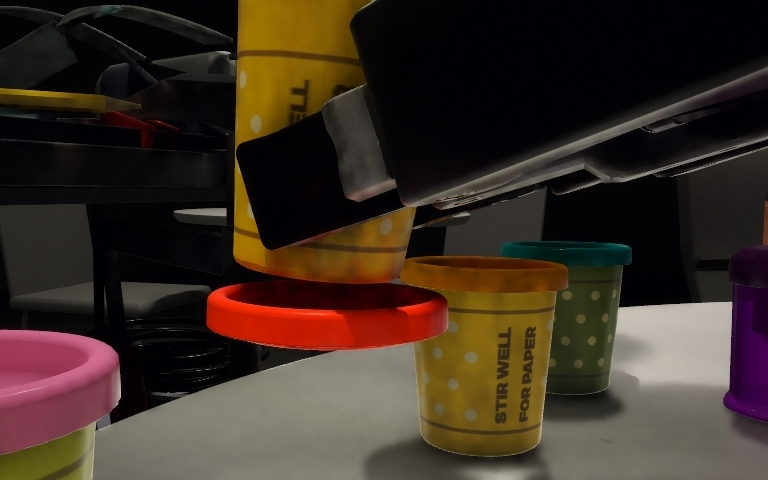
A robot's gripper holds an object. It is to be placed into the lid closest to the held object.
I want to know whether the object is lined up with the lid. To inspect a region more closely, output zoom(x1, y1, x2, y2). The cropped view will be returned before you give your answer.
zoom(20, 0, 490, 470)
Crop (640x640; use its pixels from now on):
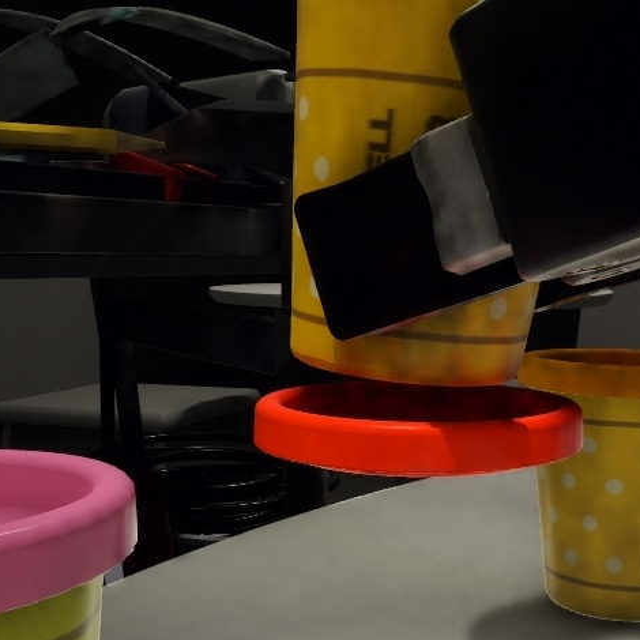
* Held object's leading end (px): [404, 367]
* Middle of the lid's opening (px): [421, 400]
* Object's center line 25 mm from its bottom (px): [423, 214]
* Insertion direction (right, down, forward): [-0.01, 1.00, 0.07]
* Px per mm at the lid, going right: 6.4
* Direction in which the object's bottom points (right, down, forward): [-0.13, 0.99, 0.10]
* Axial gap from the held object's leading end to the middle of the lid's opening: 5 mm
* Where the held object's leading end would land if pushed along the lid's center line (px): [404, 395]
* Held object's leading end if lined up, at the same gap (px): [421, 372]
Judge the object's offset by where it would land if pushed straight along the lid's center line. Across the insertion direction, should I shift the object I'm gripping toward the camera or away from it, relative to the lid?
I should shift it toward the camera.
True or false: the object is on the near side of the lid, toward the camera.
False
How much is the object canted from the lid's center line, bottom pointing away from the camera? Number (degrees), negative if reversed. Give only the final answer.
2
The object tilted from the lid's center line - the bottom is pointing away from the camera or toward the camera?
Away
